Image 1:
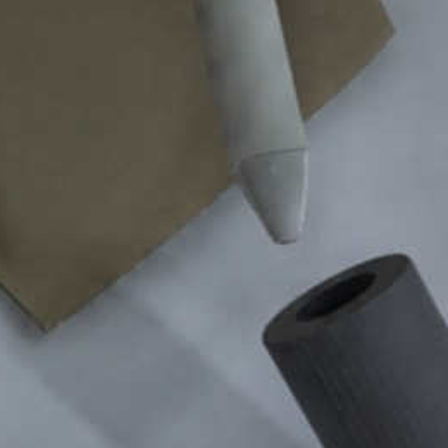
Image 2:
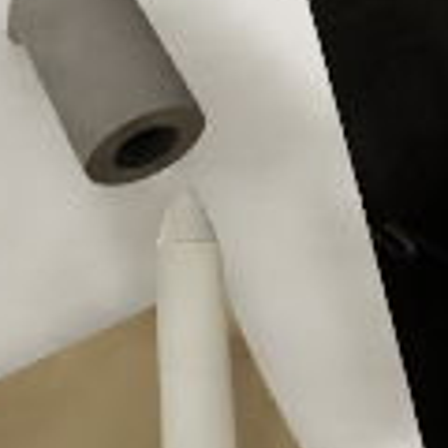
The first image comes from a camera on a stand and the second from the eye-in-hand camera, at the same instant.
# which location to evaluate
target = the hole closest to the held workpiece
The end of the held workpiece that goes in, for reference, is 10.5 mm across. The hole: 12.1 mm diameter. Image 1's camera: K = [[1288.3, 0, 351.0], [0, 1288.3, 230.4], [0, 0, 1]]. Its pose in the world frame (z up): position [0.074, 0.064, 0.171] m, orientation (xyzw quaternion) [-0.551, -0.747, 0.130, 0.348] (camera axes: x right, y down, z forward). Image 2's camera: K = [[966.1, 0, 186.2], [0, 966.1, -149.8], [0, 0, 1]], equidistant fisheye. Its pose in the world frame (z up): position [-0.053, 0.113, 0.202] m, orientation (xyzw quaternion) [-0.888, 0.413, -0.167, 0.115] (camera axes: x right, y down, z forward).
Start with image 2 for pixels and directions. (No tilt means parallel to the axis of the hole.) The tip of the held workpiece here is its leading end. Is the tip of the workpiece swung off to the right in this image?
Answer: Yes.
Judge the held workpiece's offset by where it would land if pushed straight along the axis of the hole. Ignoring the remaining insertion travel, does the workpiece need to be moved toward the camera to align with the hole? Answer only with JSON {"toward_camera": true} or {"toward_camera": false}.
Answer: {"toward_camera": true}
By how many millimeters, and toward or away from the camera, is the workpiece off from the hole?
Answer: 0.9 mm away from the camera.
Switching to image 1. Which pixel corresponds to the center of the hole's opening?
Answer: (335, 297)
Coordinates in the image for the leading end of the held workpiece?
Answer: (287, 242)
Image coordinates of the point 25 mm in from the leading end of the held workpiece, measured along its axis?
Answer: (245, 55)
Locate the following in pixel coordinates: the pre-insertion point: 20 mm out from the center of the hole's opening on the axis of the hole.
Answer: (261, 164)
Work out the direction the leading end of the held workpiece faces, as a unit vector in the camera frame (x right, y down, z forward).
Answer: [0.22, 0.97, -0.08]
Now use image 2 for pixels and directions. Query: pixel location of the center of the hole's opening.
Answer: (146, 147)
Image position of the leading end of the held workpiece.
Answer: (184, 190)
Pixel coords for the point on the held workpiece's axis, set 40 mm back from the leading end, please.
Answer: (199, 431)
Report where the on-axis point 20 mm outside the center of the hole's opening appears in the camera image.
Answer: (200, 246)
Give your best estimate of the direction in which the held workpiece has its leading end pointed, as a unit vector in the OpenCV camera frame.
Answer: [-0.05, -0.71, 0.71]
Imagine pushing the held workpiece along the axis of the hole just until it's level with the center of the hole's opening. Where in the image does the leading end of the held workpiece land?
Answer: (159, 143)
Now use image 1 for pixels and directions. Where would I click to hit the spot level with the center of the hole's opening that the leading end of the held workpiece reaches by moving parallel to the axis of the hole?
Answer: (322, 306)
